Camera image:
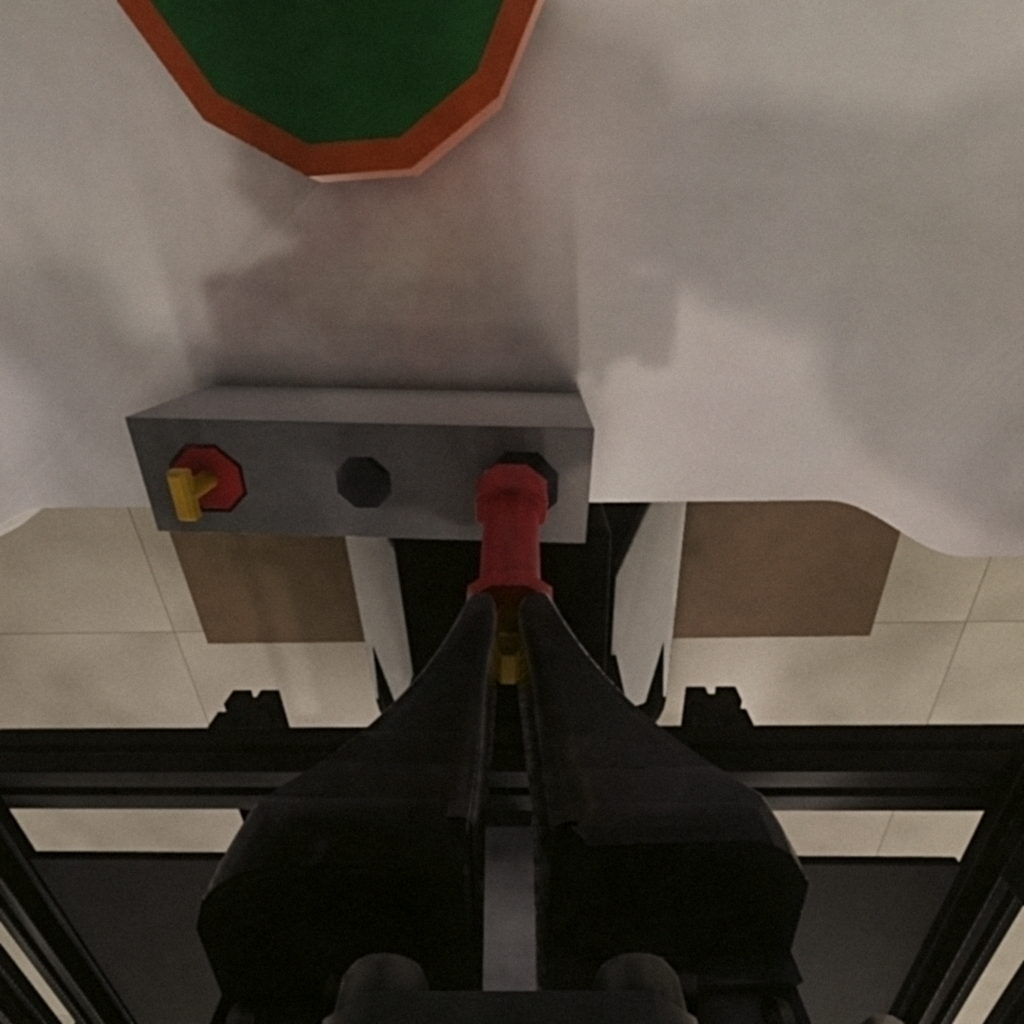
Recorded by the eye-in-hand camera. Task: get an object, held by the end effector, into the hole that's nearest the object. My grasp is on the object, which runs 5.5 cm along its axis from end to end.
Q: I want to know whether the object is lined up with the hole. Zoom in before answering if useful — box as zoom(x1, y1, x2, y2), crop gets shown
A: zoom(290, 390, 650, 750)
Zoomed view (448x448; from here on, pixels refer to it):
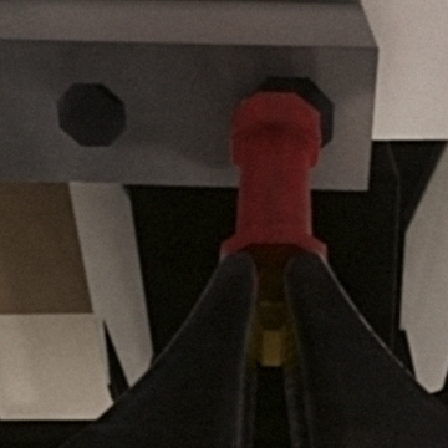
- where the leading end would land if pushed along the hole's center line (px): (276, 111)
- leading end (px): (275, 121)
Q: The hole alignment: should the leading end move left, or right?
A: right
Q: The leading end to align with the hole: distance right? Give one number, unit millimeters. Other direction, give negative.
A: 2.6
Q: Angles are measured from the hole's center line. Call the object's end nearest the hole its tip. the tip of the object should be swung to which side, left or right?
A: right
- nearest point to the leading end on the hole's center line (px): (287, 131)
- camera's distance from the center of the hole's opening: 15.5 cm
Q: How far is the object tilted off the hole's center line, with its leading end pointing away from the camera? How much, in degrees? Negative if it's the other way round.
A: -21
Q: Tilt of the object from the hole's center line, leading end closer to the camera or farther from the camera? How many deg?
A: closer, 21°
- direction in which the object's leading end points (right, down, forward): [0.01, -0.72, 0.69]
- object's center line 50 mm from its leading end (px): (272, 323)
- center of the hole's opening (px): (287, 120)
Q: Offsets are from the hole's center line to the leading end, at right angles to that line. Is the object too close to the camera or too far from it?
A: Too close
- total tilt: 22°
